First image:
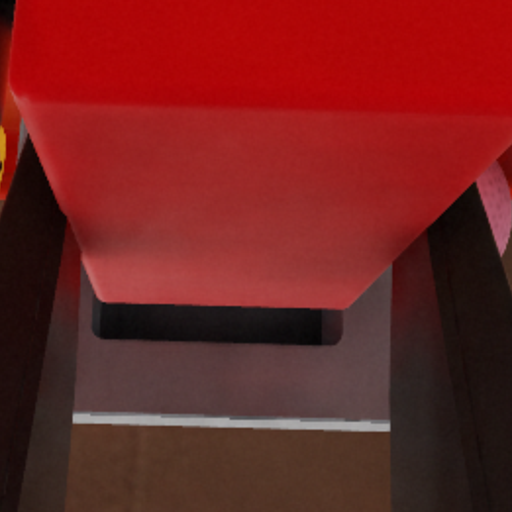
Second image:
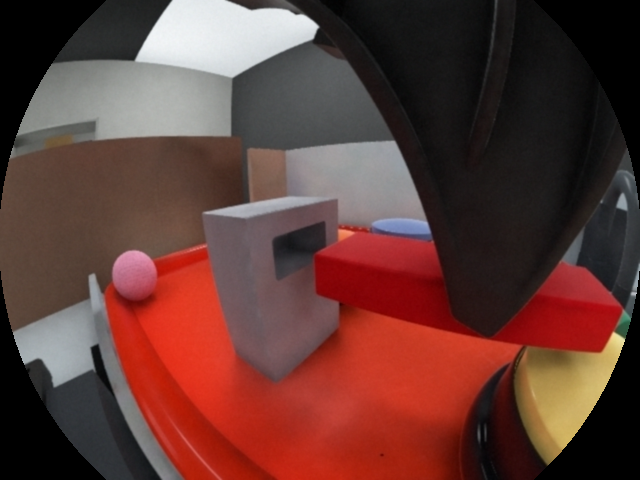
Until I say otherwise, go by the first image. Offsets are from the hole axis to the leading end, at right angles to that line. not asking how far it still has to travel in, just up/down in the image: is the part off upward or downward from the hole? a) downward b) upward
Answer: b
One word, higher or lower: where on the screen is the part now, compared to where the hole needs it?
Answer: higher
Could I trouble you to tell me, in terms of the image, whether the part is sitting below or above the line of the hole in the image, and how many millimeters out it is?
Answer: Above, 1.5 mm
